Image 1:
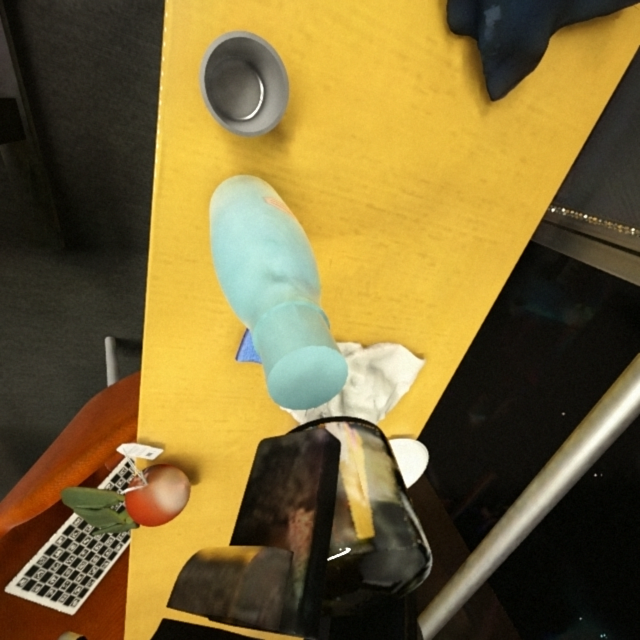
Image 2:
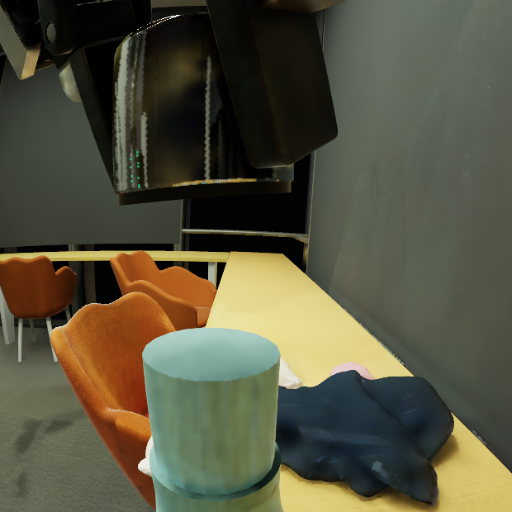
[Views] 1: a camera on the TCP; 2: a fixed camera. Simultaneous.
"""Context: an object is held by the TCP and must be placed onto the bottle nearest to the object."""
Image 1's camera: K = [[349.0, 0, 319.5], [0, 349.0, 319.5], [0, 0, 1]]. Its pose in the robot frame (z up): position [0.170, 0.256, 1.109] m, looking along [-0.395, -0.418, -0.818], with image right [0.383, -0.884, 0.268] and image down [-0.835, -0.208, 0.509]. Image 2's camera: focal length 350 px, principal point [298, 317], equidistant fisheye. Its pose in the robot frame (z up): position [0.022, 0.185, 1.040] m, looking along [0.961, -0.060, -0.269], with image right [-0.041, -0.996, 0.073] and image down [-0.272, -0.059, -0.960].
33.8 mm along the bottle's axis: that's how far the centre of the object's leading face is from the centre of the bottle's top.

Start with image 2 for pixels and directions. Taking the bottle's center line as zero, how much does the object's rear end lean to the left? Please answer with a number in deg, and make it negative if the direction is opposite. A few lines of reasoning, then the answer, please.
Leading end at [204, 197]
30 mm back along its center line: [203, 61]
If it were straight, that would be at [217, 66]
The difference has a component of 14.1 px to the left
At about 4.67 px/mm, that's 14.1 / 4.67 = 3.0 mm
Its rear end leans asin(3.0 / 30) = 6° that way, so its leading end points to the right
=> 6
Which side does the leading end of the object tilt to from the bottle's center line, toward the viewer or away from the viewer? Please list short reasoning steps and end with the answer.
Leading end at [204, 197]
30 mm back along its center line: [203, 61]
If it were straight, that would be at [217, 66]
The difference has a component of 4.8 px toward the viewer
At about 1.82 px/mm, that's 4.8 / 1.82 = 2.6 mm
Its rear end leans asin(2.6 / 30) = 5° that way, so its leading end points away from the viewer
=> away
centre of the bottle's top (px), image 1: [309, 380]
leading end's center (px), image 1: [328, 455]
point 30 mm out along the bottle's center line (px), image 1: [332, 443]
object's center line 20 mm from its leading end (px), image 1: [342, 525]
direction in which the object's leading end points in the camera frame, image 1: [-0.15, -0.58, 0.80]
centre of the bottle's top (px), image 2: [211, 348]
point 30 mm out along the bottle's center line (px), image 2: [214, 215]
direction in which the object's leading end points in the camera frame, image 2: [0.00, 0.93, 0.37]
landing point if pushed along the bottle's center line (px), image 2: [201, 349]
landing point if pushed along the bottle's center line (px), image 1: [303, 382]
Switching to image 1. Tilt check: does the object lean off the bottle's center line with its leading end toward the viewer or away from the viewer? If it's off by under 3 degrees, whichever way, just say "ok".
ok
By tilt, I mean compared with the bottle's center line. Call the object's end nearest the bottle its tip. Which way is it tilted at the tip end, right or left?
right
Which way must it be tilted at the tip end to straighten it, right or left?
left
